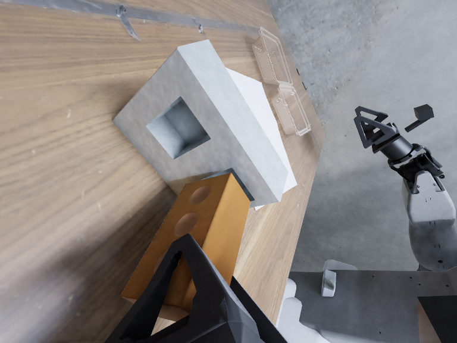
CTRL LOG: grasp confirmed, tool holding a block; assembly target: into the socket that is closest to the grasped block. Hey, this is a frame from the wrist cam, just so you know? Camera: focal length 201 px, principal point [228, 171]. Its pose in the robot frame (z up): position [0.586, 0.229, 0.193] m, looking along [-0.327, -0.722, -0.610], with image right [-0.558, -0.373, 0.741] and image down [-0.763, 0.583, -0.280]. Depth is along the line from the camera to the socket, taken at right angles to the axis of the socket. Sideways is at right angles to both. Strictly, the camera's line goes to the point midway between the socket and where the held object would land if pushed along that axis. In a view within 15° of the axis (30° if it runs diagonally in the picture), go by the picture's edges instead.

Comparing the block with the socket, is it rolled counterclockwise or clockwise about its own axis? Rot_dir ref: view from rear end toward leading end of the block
clockwise

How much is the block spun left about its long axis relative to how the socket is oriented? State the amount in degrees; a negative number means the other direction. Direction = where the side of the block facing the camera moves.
-8

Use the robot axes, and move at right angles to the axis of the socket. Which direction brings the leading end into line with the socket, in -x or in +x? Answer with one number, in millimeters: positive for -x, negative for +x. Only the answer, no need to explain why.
4.2

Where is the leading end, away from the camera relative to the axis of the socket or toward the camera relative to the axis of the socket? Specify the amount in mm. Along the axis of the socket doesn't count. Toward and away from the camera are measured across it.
toward, 2.7 mm

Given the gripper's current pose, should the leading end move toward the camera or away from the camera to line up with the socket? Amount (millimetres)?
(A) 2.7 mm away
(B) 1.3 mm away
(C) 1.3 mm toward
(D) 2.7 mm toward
A

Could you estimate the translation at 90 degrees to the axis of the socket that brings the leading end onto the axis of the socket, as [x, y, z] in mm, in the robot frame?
[-4.2, 0.0, -0.8]

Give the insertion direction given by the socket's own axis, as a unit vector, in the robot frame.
[0.00, -1.00, 0.00]

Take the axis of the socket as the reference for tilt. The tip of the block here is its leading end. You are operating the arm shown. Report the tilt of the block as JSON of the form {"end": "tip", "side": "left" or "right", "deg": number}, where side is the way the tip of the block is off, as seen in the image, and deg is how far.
{"end": "tip", "side": "left", "deg": 8}

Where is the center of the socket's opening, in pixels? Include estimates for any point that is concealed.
[222, 191]

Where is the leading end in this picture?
[217, 192]

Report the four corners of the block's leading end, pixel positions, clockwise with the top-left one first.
[185, 183], [231, 171], [251, 201], [206, 208]

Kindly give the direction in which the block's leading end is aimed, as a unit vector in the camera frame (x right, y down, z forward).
[0.26, -0.67, 0.70]

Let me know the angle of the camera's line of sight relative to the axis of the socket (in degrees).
49°

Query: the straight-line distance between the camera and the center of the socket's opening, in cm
19.8 cm

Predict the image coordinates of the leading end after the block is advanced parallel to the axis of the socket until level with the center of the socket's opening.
[220, 187]
